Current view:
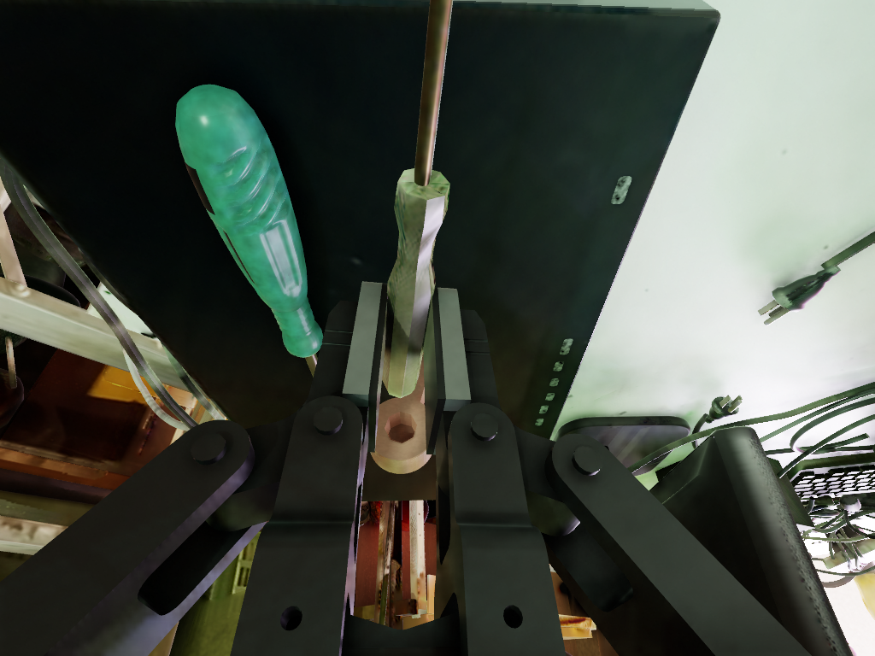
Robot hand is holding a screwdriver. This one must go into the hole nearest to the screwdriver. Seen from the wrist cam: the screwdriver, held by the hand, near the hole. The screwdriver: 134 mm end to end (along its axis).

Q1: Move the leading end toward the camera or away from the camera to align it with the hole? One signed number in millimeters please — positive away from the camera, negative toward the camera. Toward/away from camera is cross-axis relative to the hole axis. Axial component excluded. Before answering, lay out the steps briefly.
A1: Leading end at (399, 383), hole at (400, 427)
Gap along the axis ≈ 39.6 mm
Pushed straight in, it lands at (403, 435)
Its miss has a component of 8.8 px toward the camera
Scale that way ≈ 2.29 px/mm
Offset = 8.8 / 2.29 = 3.8 mm
=> 3.8

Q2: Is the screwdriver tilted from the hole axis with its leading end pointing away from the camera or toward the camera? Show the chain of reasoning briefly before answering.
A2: If it were straight, the screwdriver would be seen about 32° from end-on
It's seen about 30° from end-on
Its rear end leans 32 - 30 = 2° toward the camera, so its leading end points away from the camera
=> Away

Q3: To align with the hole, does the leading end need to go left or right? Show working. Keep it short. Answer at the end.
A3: Leading end at (399, 383), hole at (400, 427)
Gap along the axis ≈ 39.6 mm
Pushed straight in, it lands at (403, 435)
Its miss has a component of 2.0 px right
Scale that way ≈ 2.49 px/mm
Offset = 2.0 / 2.49 = 0.8 mm
=> Left

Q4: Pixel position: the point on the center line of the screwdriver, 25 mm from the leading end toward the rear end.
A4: (404, 339)

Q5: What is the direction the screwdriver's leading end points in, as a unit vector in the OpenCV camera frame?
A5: [-0.12, 0.60, 0.79]

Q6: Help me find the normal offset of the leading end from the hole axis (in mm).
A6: 3.9
